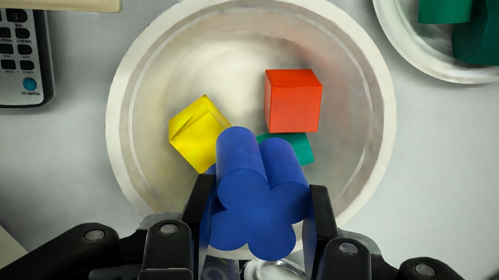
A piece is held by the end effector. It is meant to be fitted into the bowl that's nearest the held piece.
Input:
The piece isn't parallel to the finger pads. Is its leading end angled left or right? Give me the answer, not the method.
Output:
Left
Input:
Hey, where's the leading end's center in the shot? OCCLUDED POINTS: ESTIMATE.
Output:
x=248, y=167
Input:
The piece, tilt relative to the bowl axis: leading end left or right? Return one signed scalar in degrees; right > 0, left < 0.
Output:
+1
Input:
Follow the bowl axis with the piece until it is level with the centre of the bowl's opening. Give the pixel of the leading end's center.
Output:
x=243, y=140
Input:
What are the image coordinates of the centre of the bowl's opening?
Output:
x=253, y=138
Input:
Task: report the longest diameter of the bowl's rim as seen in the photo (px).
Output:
266 px
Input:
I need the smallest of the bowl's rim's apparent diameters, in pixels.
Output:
247 px
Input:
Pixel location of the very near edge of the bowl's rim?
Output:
x=221, y=2
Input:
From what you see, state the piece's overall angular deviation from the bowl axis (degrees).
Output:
3°
